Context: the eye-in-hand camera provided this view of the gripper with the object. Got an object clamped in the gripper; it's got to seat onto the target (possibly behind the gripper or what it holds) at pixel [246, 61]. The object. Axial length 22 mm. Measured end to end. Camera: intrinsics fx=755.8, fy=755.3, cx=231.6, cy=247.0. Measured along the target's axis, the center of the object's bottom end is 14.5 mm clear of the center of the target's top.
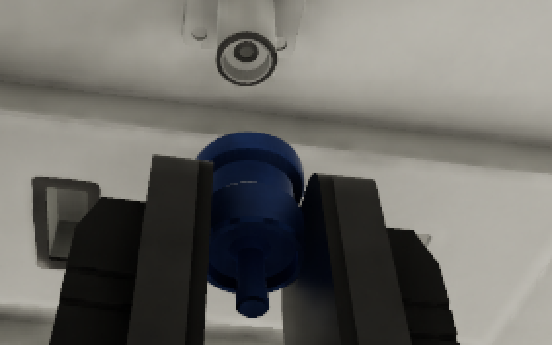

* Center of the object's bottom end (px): x=247, y=173
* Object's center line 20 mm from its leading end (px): x=250, y=292
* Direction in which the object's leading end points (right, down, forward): [0.00, -0.72, 0.69]
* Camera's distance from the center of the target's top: 10.5 cm
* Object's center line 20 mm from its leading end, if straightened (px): x=249, y=294
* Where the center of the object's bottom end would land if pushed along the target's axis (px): x=246, y=105
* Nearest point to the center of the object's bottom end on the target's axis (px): x=247, y=129
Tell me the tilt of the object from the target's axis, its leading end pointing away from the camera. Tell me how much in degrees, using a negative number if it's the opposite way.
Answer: 1
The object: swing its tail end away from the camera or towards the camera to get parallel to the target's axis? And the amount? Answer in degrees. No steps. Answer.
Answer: Away, 1°
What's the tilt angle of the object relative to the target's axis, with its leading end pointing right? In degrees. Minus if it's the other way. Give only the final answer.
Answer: 0
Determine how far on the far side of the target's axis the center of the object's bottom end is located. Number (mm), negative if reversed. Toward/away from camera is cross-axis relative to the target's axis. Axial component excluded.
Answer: 7.2
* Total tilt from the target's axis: 1°
